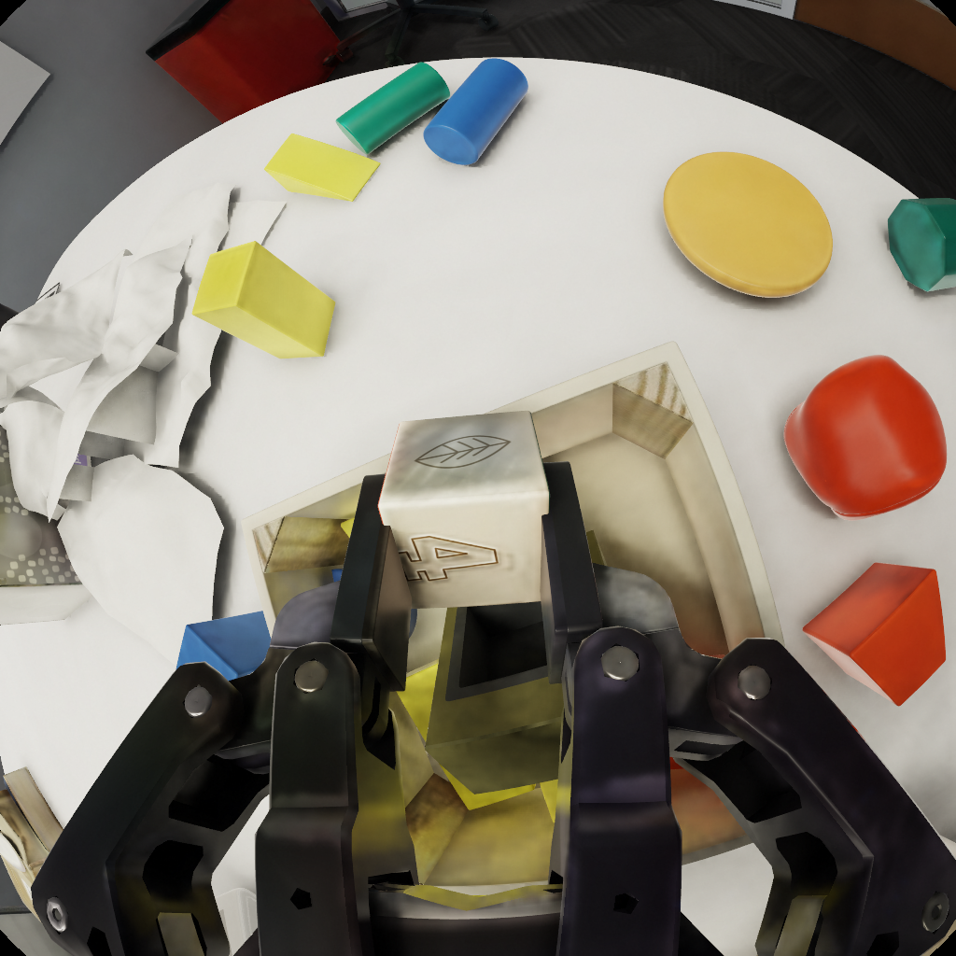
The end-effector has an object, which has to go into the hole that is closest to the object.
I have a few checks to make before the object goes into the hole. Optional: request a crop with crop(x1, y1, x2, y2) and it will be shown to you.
crop(290, 460, 750, 920)
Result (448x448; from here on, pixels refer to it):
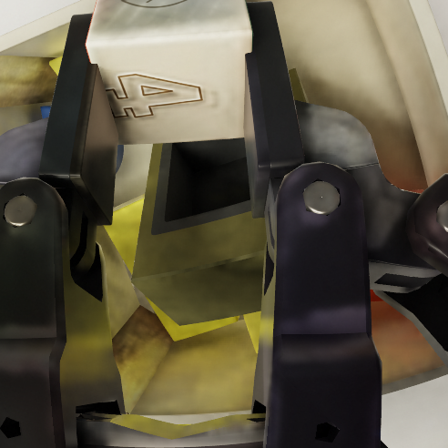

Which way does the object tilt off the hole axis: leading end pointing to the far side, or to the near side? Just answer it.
Far side

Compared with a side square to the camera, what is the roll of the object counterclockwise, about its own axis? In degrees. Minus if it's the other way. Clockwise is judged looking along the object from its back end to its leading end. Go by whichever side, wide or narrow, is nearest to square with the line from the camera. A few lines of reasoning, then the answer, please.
Across its leading end, its midline runs from (120, 98) to (242, 90)
Square to the camera, that would run from (120, 102) to (241, 87)
So it's rolled about 4° clockwise
Answer: -4

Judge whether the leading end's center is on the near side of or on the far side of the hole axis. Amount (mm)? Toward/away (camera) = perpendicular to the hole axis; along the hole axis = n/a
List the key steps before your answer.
Leading end at (181, 95), hole at (222, 162)
Gap along the axis ≈ 25.6 mm
Pushed straight in, it lands at (222, 165)
Its miss has a component of 3.5 px to the near side
Scale that way ≈ 2.35 px/mm
Offset = 3.5 / 2.35 = 1.5 mm
Answer: Near side, 1.5 mm

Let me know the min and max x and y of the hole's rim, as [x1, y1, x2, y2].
[163, 106, 286, 223]

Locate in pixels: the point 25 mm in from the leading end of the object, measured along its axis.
(170, 9)

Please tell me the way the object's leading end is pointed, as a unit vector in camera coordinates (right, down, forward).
[0.09, 0.81, 0.58]

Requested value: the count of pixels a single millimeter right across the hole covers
3.7

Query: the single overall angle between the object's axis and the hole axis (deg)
24°
